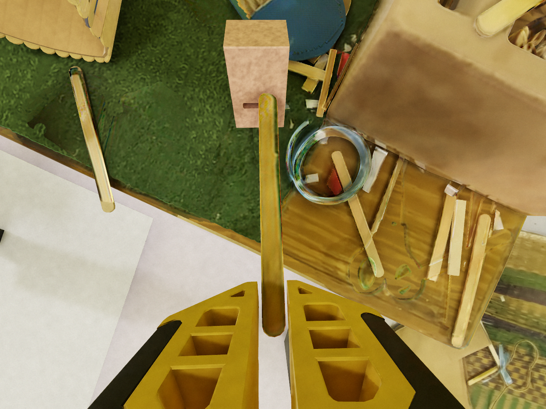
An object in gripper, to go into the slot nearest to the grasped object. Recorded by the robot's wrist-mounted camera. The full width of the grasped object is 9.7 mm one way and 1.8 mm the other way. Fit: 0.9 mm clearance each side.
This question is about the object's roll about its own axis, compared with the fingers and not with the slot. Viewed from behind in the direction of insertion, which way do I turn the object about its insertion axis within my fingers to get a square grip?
Anticlockwise

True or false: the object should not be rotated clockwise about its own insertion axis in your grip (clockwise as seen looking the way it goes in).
True

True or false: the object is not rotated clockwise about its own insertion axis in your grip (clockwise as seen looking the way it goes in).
False

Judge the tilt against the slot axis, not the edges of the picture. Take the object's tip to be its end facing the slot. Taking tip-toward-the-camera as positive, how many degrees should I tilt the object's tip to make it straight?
-16 degrees

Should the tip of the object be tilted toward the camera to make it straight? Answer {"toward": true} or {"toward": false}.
{"toward": false}

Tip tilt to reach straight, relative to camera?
16° away from the camera.

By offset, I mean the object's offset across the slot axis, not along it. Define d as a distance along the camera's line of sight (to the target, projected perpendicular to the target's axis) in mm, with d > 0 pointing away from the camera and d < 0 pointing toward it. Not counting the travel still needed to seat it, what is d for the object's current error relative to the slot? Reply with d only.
-9.3

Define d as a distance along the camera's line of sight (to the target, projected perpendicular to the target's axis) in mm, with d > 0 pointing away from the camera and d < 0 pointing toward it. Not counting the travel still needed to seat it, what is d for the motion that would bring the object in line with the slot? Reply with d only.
9.3

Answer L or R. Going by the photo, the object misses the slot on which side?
R

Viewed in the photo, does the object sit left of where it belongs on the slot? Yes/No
No

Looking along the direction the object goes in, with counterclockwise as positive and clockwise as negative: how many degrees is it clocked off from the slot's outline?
-12°
